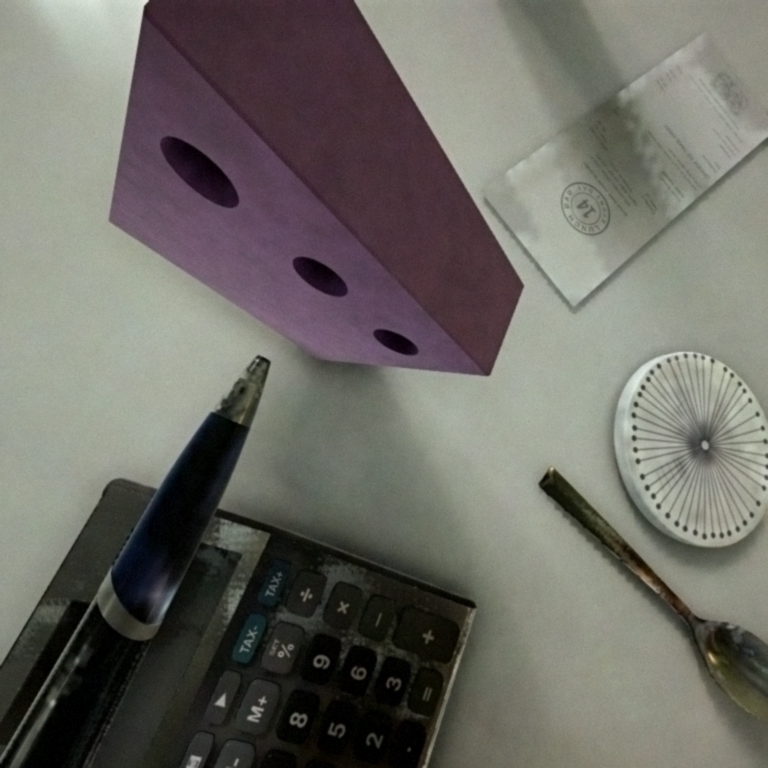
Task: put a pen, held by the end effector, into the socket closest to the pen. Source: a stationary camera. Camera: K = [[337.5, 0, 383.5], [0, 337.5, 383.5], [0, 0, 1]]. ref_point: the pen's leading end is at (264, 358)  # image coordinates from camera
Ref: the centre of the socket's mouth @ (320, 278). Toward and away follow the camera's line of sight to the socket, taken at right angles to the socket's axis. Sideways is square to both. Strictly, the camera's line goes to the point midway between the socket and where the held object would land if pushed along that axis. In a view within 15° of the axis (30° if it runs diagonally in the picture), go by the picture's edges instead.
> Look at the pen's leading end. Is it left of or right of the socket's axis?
Left
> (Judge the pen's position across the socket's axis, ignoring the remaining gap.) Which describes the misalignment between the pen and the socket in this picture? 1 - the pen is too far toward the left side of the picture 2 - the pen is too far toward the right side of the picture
1
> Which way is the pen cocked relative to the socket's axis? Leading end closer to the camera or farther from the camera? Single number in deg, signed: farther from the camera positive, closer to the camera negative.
1
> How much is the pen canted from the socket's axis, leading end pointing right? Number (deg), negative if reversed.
-1
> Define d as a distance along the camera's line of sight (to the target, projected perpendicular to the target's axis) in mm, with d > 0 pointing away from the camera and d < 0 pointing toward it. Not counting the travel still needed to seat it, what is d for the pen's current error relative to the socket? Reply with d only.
4
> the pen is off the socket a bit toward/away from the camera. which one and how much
away, 4 mm
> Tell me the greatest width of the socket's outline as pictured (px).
63
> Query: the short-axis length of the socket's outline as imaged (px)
25
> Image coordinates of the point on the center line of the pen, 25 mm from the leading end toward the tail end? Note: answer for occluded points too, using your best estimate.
(204, 468)
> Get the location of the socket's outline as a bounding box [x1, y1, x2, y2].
[292, 256, 347, 296]
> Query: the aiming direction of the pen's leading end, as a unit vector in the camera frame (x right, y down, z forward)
[0.39, -0.89, 0.24]
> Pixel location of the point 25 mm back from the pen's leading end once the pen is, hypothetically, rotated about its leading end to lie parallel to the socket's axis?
(202, 467)
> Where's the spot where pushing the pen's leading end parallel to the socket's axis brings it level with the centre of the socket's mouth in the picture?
(308, 279)
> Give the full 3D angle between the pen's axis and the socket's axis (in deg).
1
